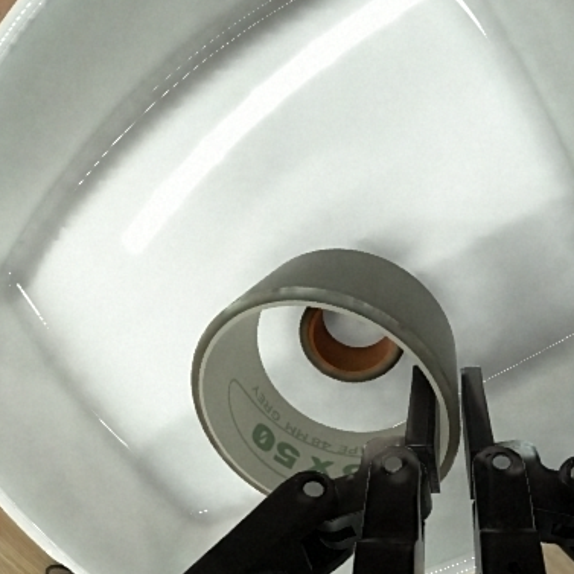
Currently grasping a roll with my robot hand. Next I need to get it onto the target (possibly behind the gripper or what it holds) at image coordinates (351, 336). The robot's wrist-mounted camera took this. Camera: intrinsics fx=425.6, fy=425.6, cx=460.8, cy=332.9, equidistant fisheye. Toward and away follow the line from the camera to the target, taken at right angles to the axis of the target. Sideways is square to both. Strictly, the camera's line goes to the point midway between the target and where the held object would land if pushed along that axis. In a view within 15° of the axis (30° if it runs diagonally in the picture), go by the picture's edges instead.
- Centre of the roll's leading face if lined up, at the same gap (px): [347, 353]
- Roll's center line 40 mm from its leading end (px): [322, 410]
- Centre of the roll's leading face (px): [347, 354]
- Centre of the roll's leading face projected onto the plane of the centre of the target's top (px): [351, 337]
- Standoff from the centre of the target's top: 16.1 mm
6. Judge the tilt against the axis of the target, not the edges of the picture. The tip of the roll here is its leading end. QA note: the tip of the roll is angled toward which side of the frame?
Right
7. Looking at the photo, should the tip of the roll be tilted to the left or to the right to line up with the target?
To the left.
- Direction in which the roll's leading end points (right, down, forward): [-0.04, -0.40, 0.92]
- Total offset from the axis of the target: 0.5 mm
